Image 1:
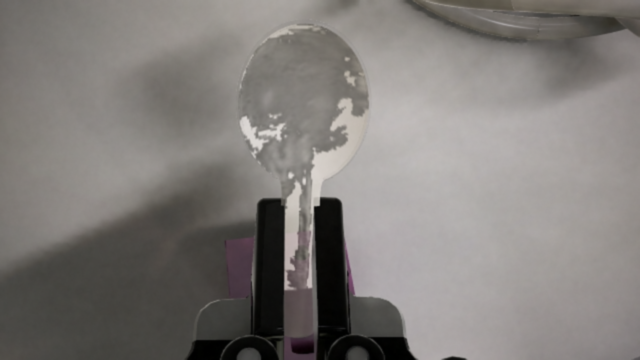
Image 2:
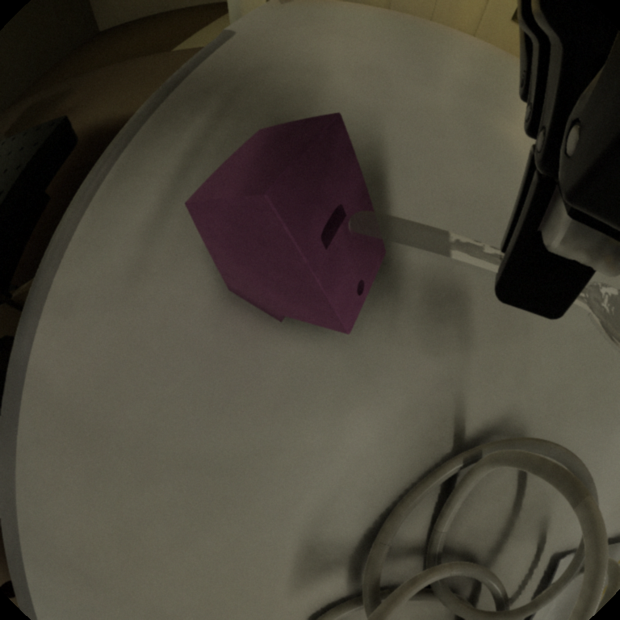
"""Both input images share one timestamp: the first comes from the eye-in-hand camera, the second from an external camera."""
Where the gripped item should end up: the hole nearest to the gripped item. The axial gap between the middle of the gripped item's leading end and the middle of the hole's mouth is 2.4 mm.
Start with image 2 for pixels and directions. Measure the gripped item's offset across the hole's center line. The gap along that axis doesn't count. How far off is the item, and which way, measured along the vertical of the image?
1.9 mm toward the top
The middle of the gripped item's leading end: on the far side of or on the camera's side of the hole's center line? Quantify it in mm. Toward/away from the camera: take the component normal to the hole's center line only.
6.2 mm to the far side
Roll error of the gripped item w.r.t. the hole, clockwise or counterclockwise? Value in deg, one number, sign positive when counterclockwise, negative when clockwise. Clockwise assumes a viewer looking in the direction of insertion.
-9
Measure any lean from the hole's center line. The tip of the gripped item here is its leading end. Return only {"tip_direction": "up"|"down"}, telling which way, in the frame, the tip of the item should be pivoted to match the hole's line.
{"tip_direction": "down"}
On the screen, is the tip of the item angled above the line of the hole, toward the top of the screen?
Yes
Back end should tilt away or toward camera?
toward
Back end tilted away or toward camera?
away
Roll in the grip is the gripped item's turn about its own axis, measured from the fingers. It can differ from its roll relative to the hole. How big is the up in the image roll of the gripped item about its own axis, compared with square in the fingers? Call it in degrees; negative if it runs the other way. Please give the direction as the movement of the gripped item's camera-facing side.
2
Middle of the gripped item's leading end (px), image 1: (296, 335)
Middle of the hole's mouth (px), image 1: (314, 343)
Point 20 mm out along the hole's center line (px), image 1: (317, 326)
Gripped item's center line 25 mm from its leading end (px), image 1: (297, 294)
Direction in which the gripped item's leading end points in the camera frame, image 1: [-0.05, 0.67, 0.74]
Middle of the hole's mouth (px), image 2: (333, 224)
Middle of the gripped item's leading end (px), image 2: (350, 219)
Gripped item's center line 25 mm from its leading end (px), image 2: (428, 241)
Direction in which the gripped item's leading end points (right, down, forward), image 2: [-0.86, -0.34, 0.38]
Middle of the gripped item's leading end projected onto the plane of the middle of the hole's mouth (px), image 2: (344, 219)
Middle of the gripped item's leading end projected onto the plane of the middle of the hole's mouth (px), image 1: (295, 336)
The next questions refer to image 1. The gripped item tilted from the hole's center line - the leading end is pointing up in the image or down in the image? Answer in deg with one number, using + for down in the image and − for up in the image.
12
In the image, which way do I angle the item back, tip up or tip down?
Tip up
